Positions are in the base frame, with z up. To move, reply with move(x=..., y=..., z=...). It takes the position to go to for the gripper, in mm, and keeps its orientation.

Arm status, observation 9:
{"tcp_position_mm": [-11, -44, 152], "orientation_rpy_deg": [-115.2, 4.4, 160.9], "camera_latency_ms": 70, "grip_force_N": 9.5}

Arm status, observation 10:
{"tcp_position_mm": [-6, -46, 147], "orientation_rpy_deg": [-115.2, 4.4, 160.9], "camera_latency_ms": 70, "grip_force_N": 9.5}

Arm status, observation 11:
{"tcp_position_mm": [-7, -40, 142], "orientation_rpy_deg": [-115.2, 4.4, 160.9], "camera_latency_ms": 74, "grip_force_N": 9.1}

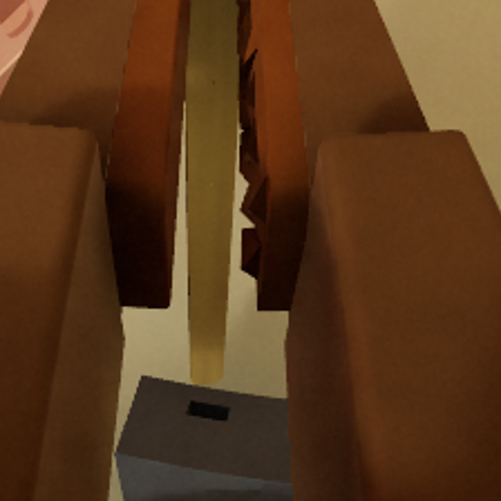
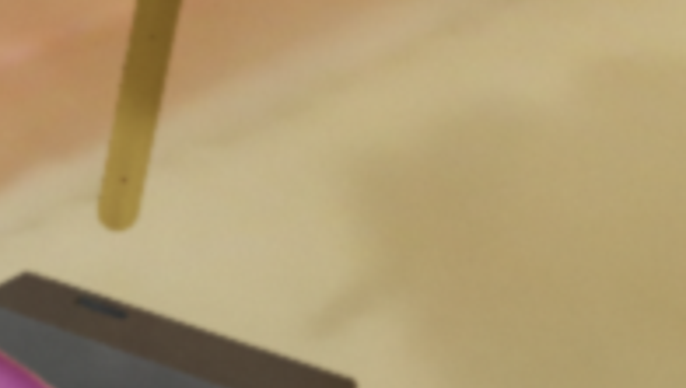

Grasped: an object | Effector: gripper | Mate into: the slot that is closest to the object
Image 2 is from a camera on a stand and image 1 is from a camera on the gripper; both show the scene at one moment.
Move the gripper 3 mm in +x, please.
move(x=-4, y=-40, z=142)

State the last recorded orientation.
[-115.2, 4.4, 160.9]

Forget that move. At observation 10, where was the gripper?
[-6, -46, 147]
